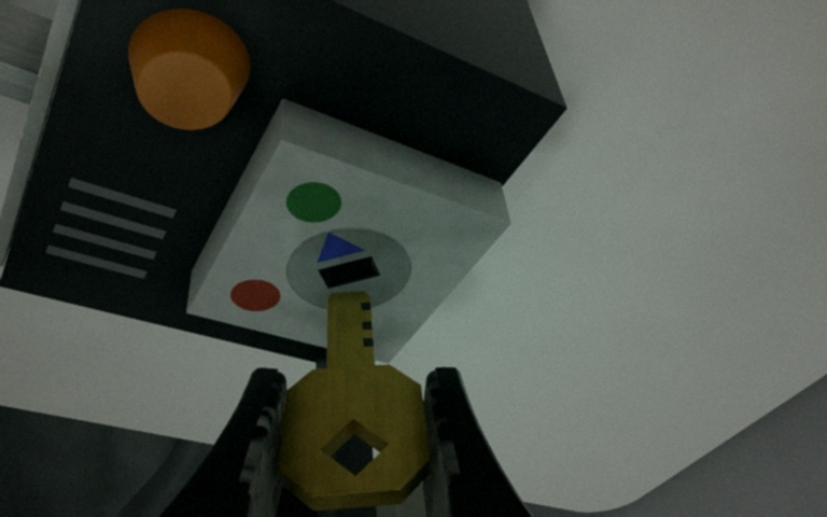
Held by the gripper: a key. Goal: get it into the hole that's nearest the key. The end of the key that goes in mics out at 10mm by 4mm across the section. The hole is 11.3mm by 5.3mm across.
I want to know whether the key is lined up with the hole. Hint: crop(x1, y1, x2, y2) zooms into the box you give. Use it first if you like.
crop(250, 200, 500, 450)
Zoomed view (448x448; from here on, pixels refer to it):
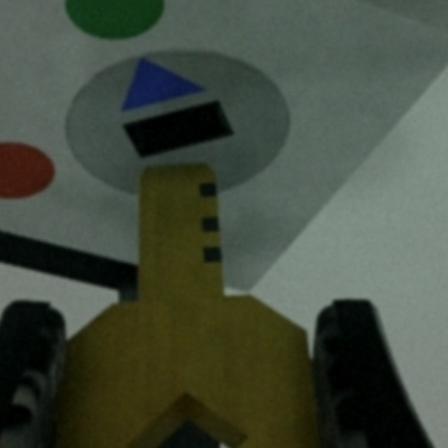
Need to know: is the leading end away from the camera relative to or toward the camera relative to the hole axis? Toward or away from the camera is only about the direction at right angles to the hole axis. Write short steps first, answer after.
Leading end at [176, 168], hole at [178, 129]
Gap along the axis ≈ 7.4 mm
Pushed straight in, it lands at [174, 126]
Its miss has a component of 3.5 px toward the camera
Scale that way ≈ 5.01 px/mm
Offset = 3.5 / 5.01 = 0.7 mm
Answer: toward
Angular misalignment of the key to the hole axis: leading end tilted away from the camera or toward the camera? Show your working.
If it were straight, the key would be seen about 50° from end-on
It's seen about 44° from end-on
Its back end leans 50 - 44 = 6° toward the camera, so its leading end points away from the camera
Answer: away
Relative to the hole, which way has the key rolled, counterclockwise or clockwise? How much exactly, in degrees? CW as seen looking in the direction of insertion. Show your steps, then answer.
Across its leading end, its midline runs from [141, 170] to [211, 166]
Matched to the hole, that would run from [143, 177] to [209, 159]
So it's rolled about 16° clockwise
Answer: clockwise, 16°
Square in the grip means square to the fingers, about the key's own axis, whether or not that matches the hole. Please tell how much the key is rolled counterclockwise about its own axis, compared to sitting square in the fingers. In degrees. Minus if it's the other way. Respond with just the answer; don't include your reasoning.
3
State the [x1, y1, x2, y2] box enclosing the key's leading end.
[141, 158, 211, 179]
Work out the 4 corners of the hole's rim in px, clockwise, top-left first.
[128, 126], [214, 104], [228, 132], [143, 154]
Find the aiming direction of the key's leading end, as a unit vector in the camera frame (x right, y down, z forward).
[-0.09, -0.66, 0.75]
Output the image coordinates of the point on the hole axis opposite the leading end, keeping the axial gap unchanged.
[180, 171]
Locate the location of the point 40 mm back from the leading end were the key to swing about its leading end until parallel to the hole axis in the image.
[190, 445]
